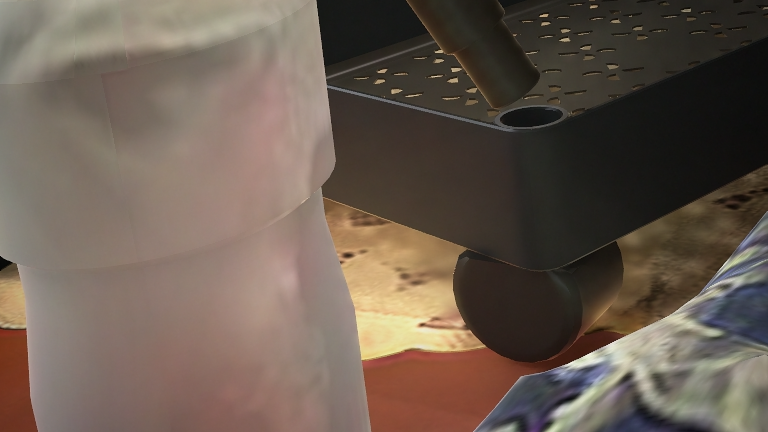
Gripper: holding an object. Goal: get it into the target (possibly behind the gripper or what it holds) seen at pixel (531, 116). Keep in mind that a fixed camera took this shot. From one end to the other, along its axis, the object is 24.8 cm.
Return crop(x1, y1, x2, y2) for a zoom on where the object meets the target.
crop(440, 0, 630, 190)
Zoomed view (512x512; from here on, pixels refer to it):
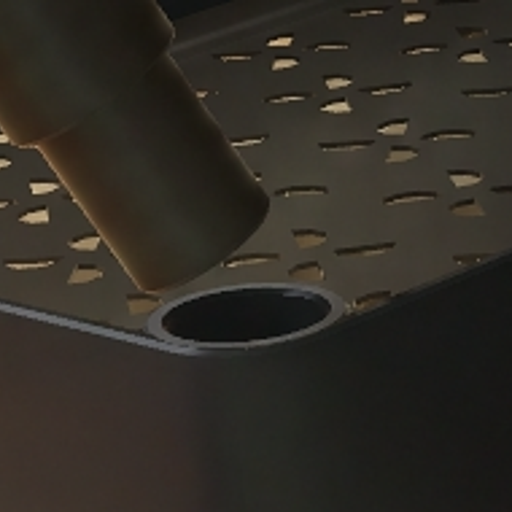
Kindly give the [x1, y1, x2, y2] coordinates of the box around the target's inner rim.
[165, 289, 326, 342]
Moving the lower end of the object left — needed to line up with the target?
No
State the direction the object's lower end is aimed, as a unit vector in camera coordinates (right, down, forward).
[0.59, 0.76, 0.27]
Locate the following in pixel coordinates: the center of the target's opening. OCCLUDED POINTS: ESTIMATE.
(246, 315)
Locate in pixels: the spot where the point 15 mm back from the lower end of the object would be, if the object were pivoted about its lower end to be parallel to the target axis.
(191, 78)
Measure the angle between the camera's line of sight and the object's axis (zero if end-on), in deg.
75.3
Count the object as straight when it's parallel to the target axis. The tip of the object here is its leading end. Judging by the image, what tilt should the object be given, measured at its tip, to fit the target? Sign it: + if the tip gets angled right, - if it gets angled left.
-28.6°
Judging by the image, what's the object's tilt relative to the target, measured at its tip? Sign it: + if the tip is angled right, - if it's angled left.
28.6°
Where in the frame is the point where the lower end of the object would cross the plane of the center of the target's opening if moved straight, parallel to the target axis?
(214, 317)
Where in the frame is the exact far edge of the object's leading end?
(206, 225)
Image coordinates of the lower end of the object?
(207, 248)
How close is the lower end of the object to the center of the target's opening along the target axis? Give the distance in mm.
6.3 mm
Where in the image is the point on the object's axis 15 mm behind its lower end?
(108, 108)
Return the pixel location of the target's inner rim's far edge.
(243, 290)
